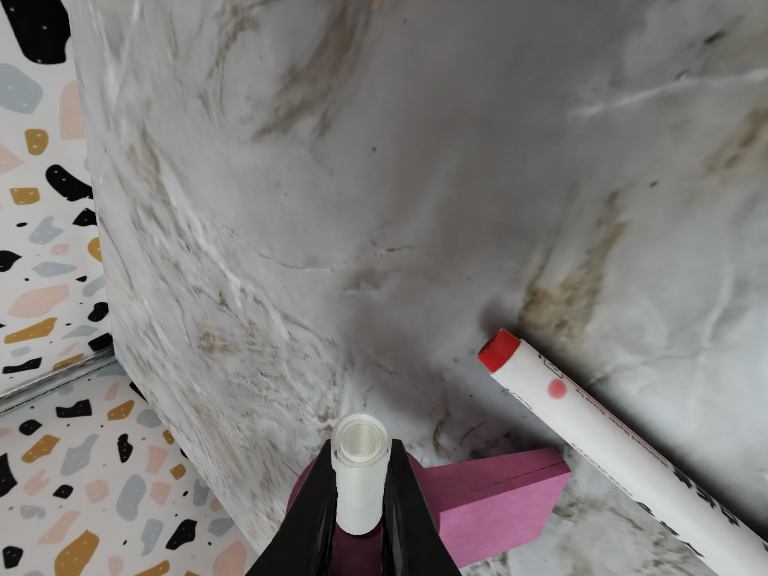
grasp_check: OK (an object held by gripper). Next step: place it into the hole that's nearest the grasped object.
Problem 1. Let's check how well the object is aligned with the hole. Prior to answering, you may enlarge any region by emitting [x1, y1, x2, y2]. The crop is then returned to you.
[250, 346, 480, 576]
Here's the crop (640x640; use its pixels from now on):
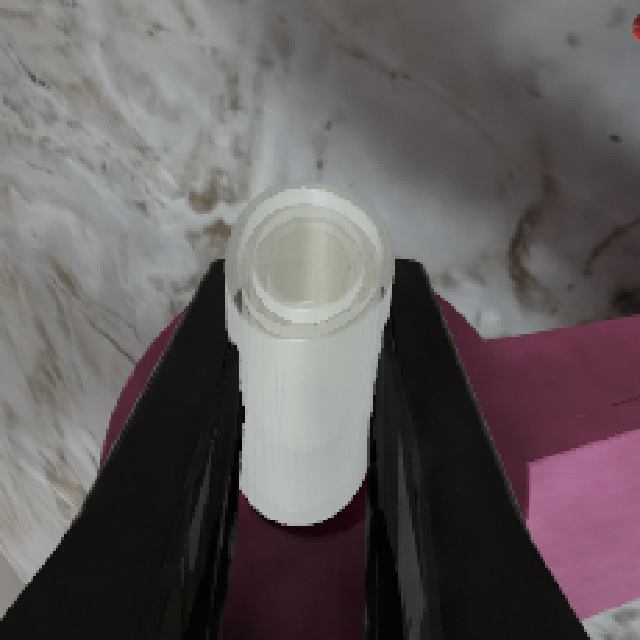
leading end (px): [301, 443]
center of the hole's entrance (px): [316, 440]
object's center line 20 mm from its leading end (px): [305, 349]
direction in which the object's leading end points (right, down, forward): [-0.06, 0.83, 0.55]
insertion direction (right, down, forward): [-0.03, 0.88, 0.47]
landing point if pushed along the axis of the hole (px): [301, 455]
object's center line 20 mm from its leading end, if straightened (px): [300, 328]

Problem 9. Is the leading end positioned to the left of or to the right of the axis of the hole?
left

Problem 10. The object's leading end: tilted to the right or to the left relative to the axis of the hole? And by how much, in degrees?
1 degree left

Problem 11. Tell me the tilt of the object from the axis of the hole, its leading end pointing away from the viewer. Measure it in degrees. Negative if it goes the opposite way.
6

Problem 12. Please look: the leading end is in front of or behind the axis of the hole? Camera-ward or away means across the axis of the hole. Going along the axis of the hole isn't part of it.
in front
